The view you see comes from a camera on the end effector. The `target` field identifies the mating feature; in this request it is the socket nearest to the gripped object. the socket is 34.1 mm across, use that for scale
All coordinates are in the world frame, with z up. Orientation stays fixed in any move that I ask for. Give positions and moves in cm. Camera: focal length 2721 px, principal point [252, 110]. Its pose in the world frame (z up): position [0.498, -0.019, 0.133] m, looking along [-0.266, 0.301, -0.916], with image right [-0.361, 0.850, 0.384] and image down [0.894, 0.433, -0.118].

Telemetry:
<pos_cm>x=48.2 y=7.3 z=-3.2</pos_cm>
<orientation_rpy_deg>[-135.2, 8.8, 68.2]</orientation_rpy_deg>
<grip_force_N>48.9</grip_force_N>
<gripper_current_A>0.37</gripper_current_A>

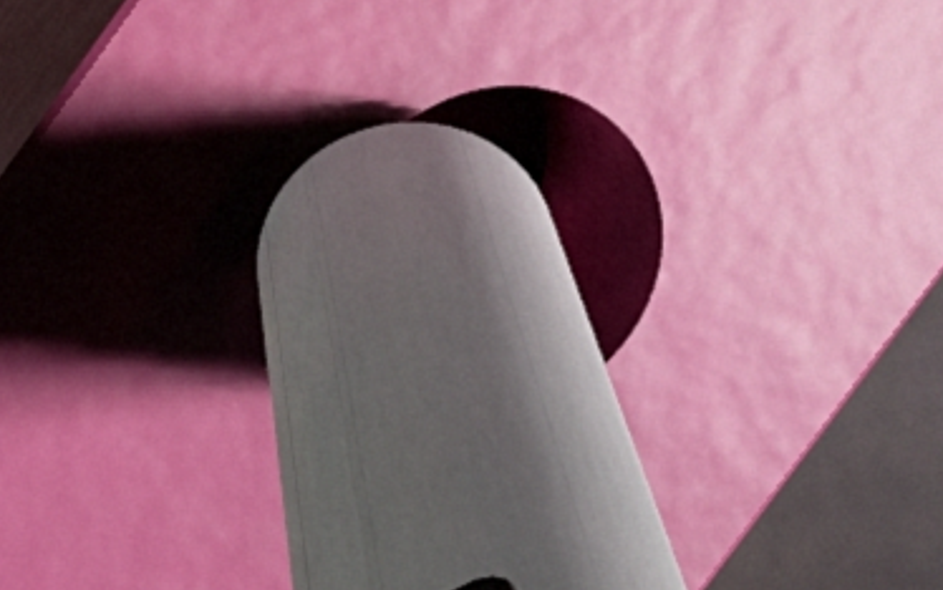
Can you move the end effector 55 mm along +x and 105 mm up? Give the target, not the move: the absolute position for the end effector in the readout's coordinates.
x=53.7 y=7.3 z=7.3
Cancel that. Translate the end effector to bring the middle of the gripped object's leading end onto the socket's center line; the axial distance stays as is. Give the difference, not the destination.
x=-0.4 y=1.0 z=0.2
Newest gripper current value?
0.37 A
